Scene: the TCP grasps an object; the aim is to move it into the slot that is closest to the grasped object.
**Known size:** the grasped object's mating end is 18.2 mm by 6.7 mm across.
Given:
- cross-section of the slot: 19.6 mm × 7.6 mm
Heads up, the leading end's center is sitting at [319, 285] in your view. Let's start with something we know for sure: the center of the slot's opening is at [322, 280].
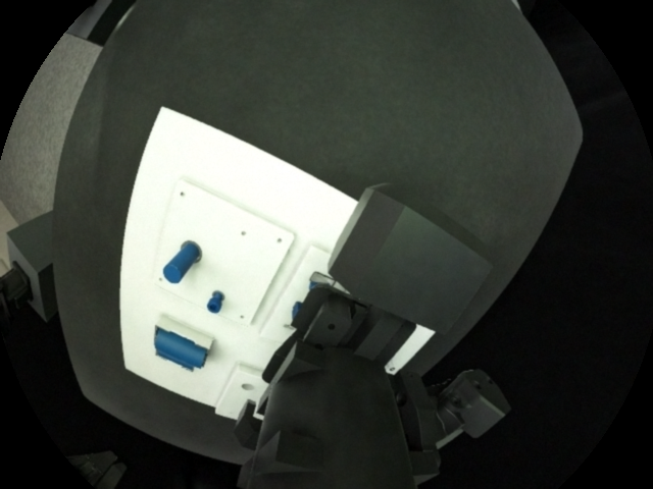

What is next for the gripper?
Tilt the object's rear end 8° left and 2° toward the camera, pivoting on its leading end. Turn it 16° clockwise, as seen from its rear end. Move the object 4.4 mm right and 2.6 mm toward the camera. Then push it straight in.
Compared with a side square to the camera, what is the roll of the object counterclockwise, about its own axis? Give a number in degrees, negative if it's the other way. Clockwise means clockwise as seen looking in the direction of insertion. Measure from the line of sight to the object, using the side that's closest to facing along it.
-33
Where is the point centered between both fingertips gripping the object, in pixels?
[329, 300]
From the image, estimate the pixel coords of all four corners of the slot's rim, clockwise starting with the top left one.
[315, 273], [334, 281], [330, 287], [311, 279]
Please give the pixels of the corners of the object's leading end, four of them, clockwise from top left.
[310, 281], [329, 283], [327, 289], [308, 288]
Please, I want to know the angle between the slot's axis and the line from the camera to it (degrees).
32°
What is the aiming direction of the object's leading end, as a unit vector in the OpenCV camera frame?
[-0.27, -0.38, 0.88]
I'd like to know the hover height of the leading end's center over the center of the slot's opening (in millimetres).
3.0 mm
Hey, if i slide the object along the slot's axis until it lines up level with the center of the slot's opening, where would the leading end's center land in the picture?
[318, 283]
